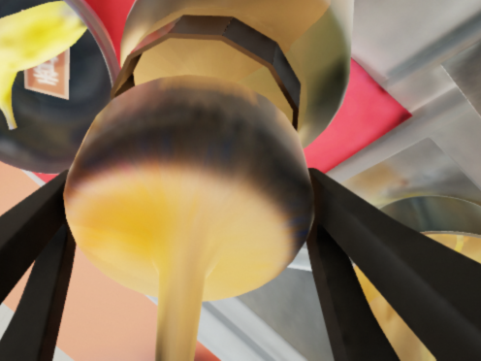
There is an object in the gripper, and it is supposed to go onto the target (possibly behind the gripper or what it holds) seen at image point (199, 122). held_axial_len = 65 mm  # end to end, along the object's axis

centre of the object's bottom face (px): (192, 173)
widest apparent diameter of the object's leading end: 222 px
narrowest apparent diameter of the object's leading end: 174 px
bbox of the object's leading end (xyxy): [82, 75, 304, 249]
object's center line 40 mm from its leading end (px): (191, 311)
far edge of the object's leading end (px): (162, 246)
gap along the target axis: 10 mm
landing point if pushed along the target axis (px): (200, 151)
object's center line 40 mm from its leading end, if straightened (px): (140, 303)
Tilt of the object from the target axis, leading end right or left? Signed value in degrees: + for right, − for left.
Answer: -14
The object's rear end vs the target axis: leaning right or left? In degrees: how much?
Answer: right, 14 degrees
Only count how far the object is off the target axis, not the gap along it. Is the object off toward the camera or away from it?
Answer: away
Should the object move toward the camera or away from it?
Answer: toward
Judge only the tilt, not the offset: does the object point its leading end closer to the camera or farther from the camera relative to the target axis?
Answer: farther
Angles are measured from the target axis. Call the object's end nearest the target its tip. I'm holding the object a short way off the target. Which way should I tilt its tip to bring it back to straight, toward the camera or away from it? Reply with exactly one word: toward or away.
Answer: toward
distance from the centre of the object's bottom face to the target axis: 10 mm
